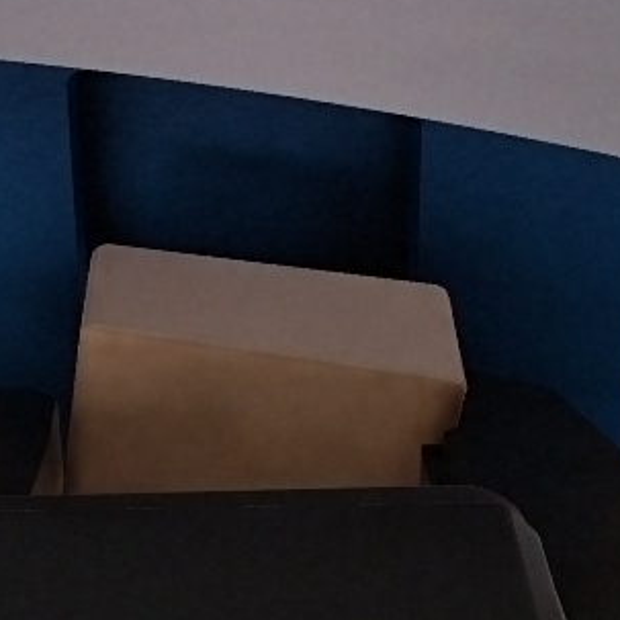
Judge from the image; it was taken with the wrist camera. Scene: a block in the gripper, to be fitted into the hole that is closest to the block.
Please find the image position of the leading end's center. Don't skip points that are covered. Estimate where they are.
(246, 406)

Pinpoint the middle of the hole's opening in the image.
(246, 231)

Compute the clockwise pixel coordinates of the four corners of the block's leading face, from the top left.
(93, 238), (450, 282), (383, 557), (61, 518)

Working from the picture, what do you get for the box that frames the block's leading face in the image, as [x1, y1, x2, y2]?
[61, 238, 450, 557]

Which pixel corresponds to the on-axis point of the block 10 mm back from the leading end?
(247, 476)

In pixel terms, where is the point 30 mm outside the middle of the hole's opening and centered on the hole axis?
(252, 379)

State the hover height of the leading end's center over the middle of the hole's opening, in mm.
14.7

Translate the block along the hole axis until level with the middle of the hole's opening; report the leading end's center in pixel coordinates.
(244, 333)

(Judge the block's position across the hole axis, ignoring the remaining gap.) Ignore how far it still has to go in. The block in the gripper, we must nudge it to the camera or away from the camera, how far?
To the camera, 10.4 mm.

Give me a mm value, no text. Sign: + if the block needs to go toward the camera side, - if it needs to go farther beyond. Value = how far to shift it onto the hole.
10.4

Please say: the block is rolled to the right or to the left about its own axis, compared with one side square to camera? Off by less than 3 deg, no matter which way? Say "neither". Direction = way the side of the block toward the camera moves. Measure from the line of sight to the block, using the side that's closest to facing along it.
right

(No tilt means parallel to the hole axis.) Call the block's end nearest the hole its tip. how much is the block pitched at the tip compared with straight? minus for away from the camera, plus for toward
+7°

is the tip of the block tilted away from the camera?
no

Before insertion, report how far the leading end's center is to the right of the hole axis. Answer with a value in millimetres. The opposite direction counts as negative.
-0.5

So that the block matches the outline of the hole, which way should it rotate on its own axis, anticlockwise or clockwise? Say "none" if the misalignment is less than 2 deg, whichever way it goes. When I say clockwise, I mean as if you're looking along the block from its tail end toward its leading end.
anticlockwise

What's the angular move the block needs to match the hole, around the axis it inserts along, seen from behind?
9 degrees counterclockwise
